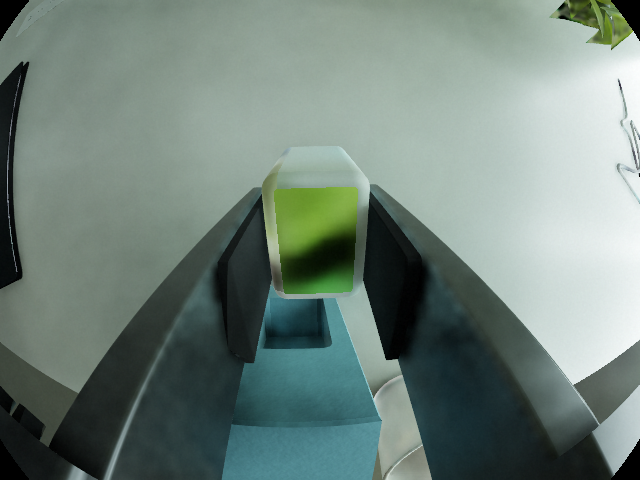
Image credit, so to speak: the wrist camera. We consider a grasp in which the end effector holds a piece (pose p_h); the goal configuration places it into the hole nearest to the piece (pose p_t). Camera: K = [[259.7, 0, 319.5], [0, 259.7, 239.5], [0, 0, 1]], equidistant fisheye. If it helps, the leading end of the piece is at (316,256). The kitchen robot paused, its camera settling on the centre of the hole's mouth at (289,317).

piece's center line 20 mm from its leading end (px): (315,213)
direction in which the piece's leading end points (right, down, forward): [0.02, 0.88, 0.47]
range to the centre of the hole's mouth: 12.6 cm
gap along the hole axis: 30 mm
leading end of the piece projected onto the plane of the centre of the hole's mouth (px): (318,320)
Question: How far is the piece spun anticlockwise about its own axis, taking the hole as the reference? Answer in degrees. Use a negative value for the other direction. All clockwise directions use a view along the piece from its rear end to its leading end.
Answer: -1
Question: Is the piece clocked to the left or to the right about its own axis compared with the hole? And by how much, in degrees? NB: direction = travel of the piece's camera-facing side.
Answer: 1° left
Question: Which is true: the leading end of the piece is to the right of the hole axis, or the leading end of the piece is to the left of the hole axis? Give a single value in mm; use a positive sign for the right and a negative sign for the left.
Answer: 13
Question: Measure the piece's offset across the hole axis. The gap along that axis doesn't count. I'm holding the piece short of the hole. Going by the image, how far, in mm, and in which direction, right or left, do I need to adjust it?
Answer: 13 mm, left
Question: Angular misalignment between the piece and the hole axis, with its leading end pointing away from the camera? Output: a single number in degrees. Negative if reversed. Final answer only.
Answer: 23
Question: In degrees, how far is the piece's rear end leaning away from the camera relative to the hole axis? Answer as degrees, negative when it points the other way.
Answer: -23
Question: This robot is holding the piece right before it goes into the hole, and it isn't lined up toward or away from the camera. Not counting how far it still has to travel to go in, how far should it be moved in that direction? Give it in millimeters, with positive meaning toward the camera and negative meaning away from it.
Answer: -5 mm
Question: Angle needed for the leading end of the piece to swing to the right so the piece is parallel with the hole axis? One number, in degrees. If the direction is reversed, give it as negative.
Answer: -1
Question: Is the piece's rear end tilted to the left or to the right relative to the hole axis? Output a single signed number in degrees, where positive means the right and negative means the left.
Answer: -1
